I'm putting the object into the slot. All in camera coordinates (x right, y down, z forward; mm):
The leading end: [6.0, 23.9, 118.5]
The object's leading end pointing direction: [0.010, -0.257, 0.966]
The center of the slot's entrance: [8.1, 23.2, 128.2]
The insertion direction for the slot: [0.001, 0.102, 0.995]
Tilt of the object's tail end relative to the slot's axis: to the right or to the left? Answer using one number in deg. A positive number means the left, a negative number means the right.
0

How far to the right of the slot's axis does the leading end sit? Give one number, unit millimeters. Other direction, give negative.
-2.1

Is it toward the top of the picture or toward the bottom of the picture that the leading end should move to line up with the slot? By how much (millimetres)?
Up, 1.6 mm

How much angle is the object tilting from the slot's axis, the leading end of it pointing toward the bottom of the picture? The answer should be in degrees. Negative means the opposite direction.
-21
